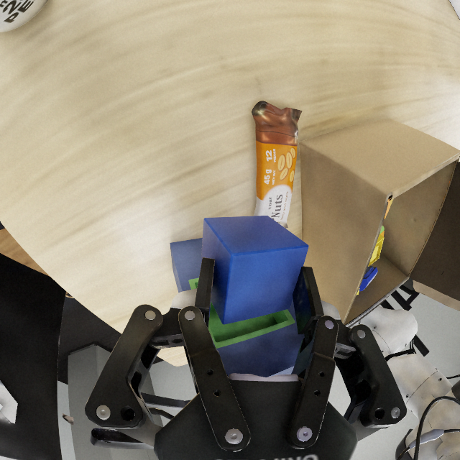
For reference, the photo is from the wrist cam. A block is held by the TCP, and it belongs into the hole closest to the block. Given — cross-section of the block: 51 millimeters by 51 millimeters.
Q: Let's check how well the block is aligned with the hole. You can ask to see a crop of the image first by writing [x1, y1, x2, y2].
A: [110, 210, 330, 430]
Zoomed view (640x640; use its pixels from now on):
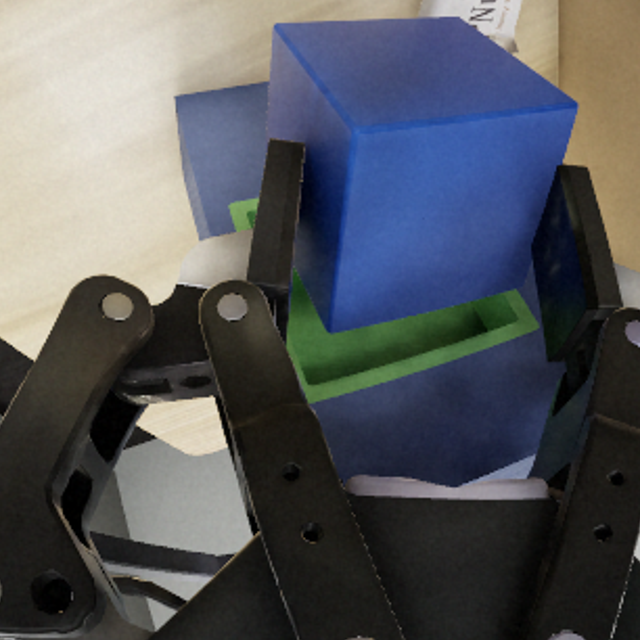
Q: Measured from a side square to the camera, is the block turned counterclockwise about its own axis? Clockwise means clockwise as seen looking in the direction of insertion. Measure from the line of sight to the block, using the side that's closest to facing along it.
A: Yes
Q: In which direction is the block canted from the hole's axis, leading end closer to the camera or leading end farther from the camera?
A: Closer
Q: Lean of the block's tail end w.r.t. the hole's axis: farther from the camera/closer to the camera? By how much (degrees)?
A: Farther, 12°
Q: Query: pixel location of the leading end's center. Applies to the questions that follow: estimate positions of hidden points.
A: (387, 245)
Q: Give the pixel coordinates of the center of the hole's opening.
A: (377, 266)
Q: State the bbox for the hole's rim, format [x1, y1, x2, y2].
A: [245, 172, 519, 387]
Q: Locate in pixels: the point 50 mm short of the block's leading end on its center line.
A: (418, 64)
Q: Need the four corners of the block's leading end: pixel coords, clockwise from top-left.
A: (261, 200), (429, 177), (524, 288), (327, 337)
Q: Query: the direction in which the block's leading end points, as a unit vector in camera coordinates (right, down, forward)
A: [-0.11, 0.91, 0.39]
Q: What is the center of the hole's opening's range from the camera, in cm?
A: 17.9 cm
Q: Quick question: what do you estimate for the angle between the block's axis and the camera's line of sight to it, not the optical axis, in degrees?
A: 52°
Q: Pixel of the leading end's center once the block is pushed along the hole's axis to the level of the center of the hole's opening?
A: (382, 268)
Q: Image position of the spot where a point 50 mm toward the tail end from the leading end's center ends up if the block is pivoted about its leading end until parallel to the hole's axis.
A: (416, 89)
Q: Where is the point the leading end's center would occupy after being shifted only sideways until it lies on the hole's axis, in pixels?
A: (381, 243)
